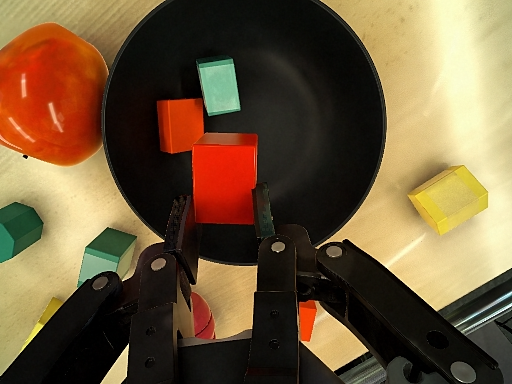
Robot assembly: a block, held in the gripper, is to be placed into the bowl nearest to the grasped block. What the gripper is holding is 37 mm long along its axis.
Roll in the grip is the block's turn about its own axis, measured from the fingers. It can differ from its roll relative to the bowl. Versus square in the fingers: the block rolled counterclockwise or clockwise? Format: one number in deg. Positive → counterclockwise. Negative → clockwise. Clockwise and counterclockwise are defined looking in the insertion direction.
-10

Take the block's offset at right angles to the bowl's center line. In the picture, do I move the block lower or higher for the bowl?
Move it higher in the picture.

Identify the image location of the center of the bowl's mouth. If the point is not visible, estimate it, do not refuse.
(243, 138)

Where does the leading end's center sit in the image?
(231, 166)

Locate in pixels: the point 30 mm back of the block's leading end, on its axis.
(225, 182)

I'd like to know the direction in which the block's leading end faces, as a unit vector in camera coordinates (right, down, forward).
[0.01, -0.30, 0.95]

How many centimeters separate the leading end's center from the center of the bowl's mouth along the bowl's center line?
Unclear when looking along the axis: probably 2.40 to 4.60 cm. A side view would settle it.

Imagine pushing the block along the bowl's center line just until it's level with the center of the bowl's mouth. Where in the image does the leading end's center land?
(235, 157)
